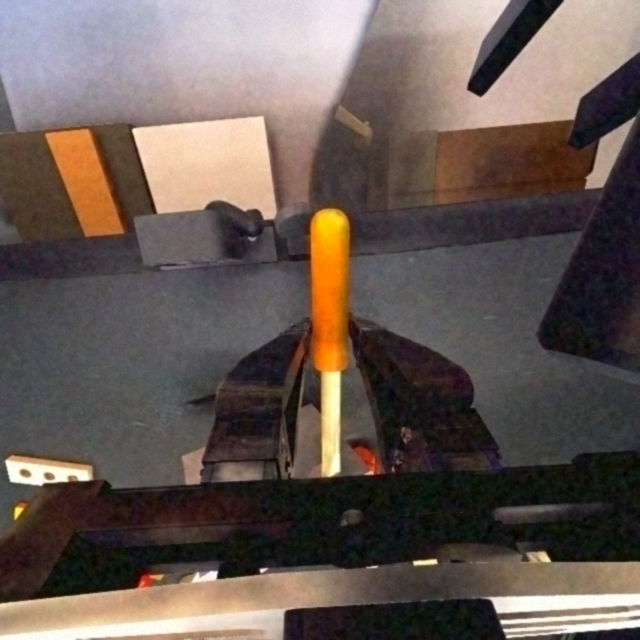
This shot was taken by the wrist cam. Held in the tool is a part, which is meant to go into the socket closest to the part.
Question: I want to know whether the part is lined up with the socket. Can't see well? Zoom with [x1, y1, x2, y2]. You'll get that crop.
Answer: [290, 430, 390, 530]
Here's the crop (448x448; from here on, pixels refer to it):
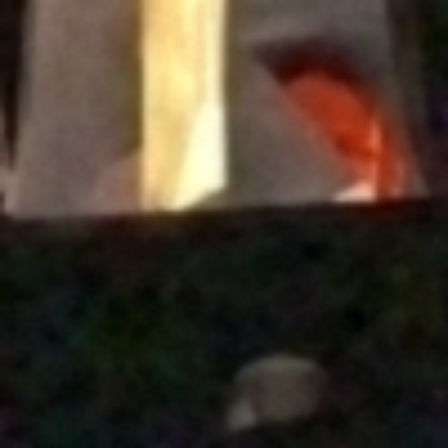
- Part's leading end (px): (184, 199)
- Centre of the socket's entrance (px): (147, 186)
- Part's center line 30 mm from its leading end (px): (183, 20)
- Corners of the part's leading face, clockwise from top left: (141, 209), (213, 173), (226, 189), (153, 227)
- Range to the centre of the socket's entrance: 19.9 cm
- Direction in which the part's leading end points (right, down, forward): [0.01, 0.97, 0.25]
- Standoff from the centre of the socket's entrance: 1.1 mm
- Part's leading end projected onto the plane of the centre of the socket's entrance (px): (184, 204)
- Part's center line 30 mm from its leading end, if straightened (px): (183, 38)
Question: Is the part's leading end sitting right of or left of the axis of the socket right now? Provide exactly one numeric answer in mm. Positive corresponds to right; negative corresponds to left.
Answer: +5.3
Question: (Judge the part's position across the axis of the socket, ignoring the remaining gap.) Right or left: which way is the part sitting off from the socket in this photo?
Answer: right
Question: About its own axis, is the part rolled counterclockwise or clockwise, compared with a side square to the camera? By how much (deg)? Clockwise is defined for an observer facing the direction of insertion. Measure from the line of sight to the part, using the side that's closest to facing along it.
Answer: Counterclockwise, 32.6°
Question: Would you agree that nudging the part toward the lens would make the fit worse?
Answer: Yes
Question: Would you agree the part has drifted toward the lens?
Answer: Yes
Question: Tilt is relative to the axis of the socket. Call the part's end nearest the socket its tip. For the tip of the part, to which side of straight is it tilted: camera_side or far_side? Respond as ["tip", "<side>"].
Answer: ["tip", "camera_side"]
